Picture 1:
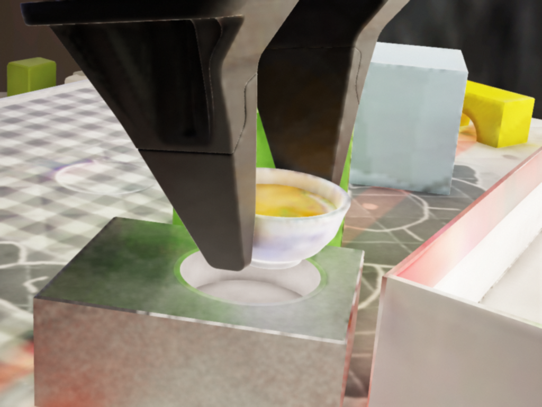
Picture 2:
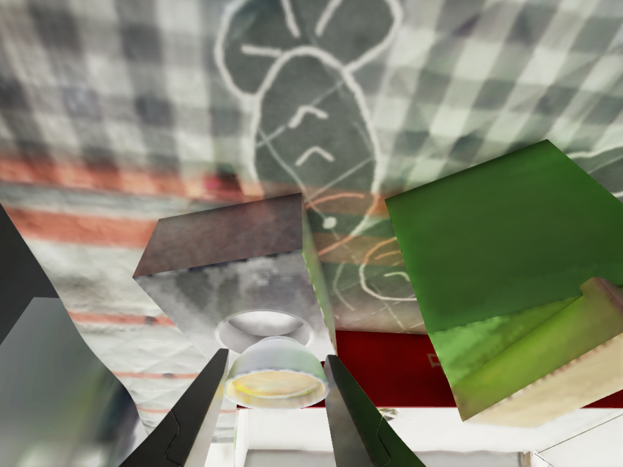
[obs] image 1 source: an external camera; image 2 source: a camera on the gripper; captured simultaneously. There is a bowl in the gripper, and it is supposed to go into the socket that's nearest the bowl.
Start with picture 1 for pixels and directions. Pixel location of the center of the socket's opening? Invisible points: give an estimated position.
(250, 271)

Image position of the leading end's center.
(268, 255)

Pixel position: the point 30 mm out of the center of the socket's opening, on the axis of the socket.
(258, 167)

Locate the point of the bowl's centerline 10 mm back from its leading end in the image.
(271, 222)

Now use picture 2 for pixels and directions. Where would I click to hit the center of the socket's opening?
(265, 336)

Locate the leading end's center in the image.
(278, 346)

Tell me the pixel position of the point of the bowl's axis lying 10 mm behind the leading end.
(277, 369)

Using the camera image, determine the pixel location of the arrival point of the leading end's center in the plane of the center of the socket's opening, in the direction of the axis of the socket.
(278, 339)

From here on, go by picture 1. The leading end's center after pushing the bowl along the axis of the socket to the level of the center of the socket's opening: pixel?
(267, 266)

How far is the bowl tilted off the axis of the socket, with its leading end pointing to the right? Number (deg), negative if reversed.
-1

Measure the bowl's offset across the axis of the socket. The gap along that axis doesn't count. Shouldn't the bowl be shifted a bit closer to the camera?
Yes

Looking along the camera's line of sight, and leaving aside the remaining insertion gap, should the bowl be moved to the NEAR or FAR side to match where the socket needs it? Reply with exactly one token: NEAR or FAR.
NEAR
